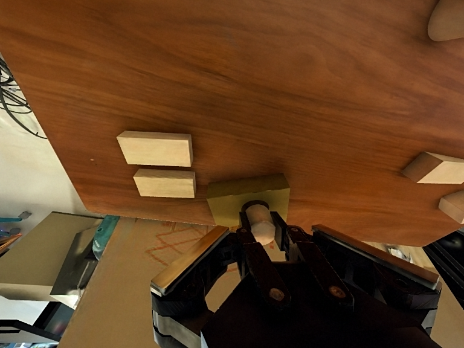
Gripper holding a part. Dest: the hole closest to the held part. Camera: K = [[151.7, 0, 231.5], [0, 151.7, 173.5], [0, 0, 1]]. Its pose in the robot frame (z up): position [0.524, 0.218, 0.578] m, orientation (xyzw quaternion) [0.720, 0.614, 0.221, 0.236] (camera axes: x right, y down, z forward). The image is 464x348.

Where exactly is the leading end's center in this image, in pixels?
[256, 215]

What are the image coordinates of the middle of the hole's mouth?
[255, 209]

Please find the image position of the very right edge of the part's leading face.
[269, 212]

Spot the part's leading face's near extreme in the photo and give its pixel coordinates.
[254, 204]

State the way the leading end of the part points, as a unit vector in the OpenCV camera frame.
[-0.03, -0.36, 0.93]

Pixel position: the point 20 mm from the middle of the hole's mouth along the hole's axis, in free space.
[257, 224]

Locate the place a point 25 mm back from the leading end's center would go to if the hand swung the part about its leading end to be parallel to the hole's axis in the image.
[260, 235]

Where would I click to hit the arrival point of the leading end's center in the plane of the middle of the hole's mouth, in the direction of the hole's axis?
[255, 211]

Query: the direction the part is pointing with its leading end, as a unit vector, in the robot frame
[0.29, -0.04, -0.96]

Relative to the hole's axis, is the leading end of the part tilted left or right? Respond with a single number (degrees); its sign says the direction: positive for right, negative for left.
-3

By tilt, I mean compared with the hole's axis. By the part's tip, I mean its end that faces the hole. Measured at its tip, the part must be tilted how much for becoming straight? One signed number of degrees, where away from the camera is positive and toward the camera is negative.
-16°

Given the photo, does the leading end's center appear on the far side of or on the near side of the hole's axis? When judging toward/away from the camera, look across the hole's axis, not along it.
far side

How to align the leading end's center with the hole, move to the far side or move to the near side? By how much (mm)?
near side, 3.2 mm

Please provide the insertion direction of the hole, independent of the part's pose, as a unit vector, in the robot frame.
[0.00, 0.00, -1.00]

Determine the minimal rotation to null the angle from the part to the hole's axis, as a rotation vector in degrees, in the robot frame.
[2, 17, 0]
